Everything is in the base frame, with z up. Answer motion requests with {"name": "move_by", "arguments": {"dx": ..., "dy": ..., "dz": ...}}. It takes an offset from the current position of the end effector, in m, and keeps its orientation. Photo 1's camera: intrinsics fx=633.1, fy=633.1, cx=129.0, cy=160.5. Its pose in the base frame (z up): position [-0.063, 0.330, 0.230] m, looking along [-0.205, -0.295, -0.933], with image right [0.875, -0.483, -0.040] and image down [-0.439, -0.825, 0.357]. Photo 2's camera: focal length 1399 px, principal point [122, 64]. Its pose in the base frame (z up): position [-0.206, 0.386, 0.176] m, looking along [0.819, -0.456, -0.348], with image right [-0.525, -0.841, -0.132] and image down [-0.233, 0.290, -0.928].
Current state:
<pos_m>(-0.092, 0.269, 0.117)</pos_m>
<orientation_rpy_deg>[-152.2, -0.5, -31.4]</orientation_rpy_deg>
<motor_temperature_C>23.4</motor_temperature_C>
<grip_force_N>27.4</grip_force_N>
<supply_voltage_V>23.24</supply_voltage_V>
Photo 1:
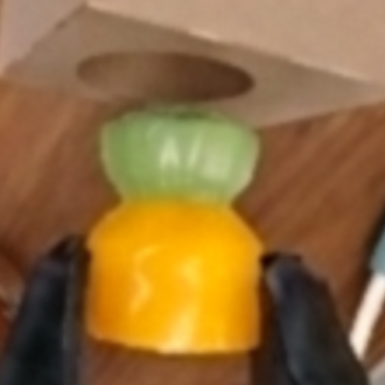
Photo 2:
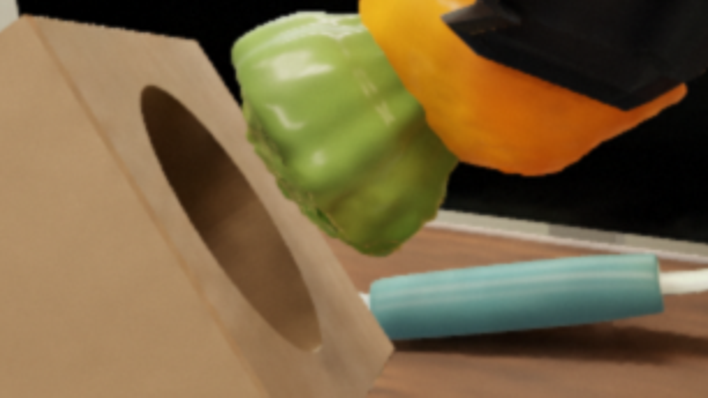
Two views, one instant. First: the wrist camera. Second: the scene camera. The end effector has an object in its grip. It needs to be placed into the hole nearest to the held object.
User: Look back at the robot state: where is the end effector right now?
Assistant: (-0.092, 0.269, 0.117)
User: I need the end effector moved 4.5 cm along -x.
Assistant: {"name": "move_by", "arguments": {"dx": -0.045, "dy": 0.000, "dz": 0.000}}
